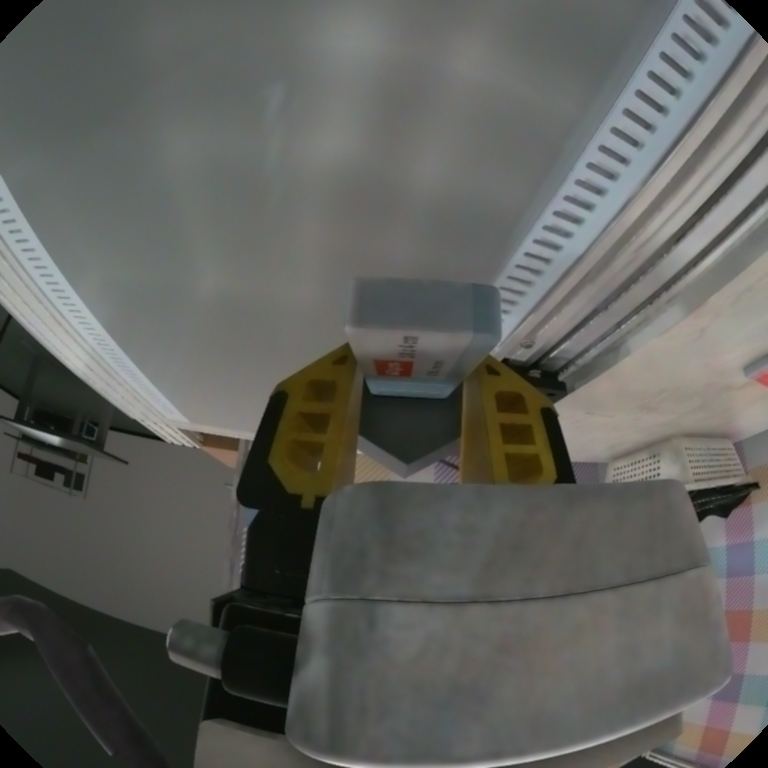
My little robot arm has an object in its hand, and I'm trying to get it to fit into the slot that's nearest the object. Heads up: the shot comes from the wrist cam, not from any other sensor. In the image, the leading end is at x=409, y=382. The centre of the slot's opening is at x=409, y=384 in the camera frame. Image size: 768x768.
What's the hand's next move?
Tilt the object's rear end 14° away from the viewer, pivoting on its leading end. Then push it straight in.
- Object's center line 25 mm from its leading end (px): x=411, y=372
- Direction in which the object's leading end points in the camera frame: [0.03, 0.18, 0.98]
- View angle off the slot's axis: 24°
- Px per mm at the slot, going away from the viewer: 1.8
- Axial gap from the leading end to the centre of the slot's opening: 1.5 mm
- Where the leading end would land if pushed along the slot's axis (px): x=409, y=384
